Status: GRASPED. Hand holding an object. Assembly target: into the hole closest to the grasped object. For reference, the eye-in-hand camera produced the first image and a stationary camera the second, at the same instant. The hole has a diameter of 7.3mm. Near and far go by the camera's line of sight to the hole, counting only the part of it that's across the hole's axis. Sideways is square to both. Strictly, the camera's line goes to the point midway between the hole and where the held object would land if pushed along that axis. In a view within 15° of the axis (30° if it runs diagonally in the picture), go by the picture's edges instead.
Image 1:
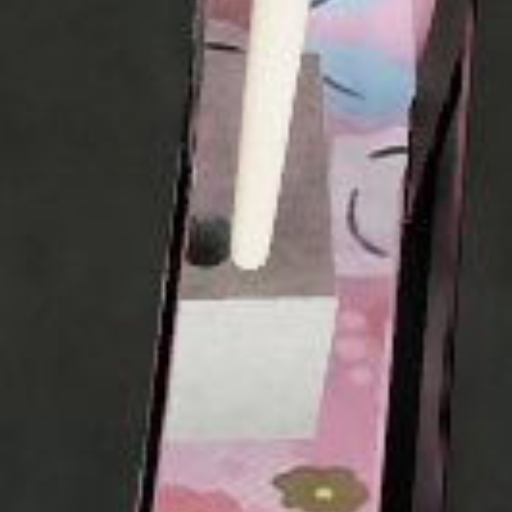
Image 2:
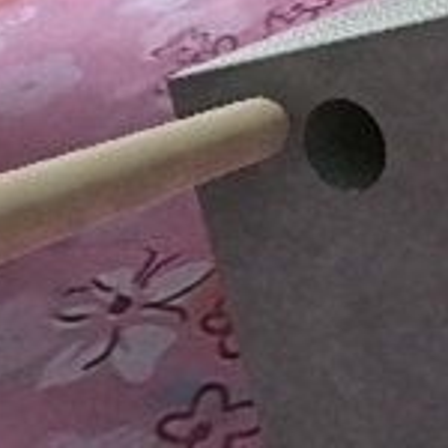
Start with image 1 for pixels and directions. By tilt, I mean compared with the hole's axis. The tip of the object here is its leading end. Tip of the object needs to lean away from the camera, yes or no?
No

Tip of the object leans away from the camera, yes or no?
Yes

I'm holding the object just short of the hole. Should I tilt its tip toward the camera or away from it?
Toward the camera.

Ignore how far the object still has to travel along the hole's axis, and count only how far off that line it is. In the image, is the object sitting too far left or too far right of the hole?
Right

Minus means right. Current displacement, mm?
-5.4 mm

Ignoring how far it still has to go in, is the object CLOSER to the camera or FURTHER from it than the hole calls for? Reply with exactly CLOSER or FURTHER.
CLOSER

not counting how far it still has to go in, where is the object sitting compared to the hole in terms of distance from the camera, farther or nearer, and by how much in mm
nearer, 2.4 mm

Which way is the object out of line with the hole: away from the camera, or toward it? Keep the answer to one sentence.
It is out of line toward the camera.
